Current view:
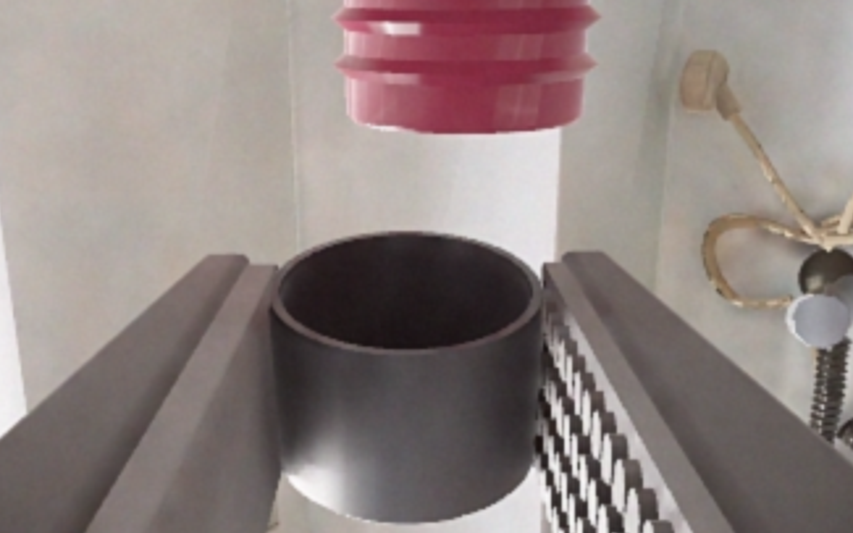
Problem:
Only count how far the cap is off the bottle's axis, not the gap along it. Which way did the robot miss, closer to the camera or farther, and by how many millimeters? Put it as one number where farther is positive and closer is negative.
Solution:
-6.9 mm
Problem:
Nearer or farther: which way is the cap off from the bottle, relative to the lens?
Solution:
Nearer
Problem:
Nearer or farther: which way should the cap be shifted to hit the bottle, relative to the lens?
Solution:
Farther
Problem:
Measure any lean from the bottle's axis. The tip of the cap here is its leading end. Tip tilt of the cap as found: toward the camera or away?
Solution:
As found, the tip is tilted 11° toward the camera.
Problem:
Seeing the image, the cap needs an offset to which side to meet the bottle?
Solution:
The right
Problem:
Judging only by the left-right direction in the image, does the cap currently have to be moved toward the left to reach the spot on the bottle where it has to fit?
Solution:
No
